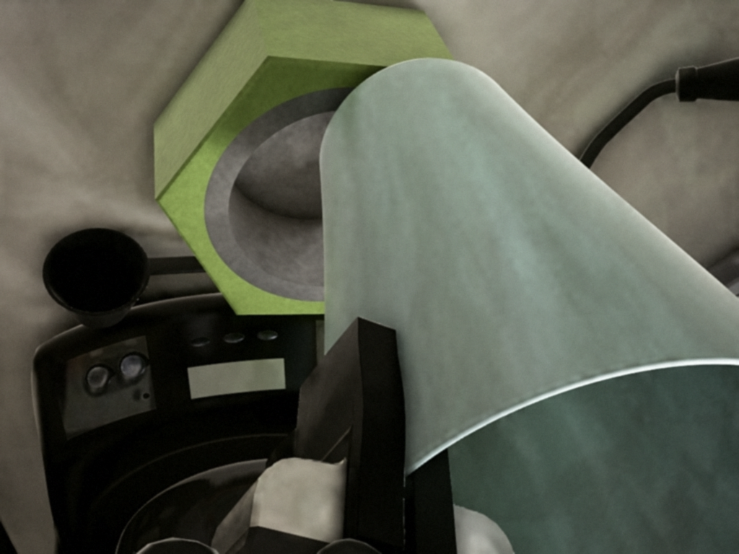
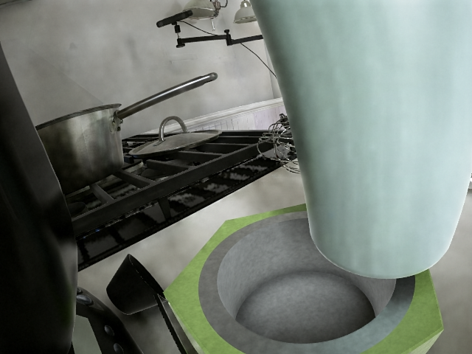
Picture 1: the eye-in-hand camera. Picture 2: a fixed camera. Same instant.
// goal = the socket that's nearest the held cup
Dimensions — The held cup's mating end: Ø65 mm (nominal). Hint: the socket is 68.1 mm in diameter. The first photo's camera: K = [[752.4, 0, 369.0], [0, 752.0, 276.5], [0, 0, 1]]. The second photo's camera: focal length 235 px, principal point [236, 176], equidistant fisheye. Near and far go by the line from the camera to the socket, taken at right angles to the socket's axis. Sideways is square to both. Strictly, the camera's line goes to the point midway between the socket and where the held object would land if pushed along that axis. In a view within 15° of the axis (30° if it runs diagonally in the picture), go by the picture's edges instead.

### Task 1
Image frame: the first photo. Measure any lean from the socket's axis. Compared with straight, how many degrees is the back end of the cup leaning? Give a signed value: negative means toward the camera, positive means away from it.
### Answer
-3.2°

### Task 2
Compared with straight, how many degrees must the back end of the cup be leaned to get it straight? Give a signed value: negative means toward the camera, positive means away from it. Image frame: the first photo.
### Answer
+3.2°

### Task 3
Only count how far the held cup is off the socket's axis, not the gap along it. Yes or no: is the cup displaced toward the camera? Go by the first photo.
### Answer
Yes

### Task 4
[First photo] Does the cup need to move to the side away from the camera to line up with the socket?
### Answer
Yes

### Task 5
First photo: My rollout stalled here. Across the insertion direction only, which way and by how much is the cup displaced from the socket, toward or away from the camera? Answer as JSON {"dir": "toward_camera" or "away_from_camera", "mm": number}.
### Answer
{"dir": "toward_camera", "mm": 14.6}

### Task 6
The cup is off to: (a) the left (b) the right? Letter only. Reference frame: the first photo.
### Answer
b
